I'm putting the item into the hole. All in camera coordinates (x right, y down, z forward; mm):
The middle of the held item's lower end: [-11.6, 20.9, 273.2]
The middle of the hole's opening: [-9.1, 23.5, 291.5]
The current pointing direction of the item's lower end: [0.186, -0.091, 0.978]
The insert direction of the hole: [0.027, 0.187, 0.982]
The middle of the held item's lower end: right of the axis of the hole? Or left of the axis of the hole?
left
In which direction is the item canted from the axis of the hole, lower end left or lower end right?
right
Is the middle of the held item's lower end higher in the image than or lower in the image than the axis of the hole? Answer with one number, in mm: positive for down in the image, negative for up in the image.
+0.9
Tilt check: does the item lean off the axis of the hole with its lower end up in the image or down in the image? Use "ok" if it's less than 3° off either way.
up
